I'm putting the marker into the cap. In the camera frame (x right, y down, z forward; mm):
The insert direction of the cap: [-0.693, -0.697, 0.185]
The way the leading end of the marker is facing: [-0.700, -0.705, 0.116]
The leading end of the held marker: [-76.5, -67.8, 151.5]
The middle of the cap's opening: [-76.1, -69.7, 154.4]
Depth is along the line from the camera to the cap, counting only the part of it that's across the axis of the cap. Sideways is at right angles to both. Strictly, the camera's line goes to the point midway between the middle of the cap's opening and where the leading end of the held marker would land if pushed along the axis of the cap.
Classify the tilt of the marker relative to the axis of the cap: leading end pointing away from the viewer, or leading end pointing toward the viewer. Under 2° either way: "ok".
toward
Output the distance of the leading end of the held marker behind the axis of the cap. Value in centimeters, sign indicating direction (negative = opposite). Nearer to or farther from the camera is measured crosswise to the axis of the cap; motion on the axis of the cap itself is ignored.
-0.25
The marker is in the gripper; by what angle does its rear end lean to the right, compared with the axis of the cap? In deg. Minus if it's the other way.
0
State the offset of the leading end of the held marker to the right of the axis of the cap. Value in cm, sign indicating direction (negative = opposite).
-0.17
